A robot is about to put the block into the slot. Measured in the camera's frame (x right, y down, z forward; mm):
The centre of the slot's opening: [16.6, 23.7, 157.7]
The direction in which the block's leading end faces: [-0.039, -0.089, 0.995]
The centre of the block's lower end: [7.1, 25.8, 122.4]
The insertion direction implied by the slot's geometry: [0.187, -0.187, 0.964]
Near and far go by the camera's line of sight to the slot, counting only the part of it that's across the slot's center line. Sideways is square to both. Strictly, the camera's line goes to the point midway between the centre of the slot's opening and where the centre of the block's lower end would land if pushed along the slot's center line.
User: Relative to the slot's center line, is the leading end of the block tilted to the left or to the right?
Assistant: Left
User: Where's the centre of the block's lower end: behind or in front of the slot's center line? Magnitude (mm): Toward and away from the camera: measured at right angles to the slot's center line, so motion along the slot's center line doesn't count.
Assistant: In front, 3.8 mm
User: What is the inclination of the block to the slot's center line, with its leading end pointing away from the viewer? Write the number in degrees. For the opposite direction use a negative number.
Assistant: 9
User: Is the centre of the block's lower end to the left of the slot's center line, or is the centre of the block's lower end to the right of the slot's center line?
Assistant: Left
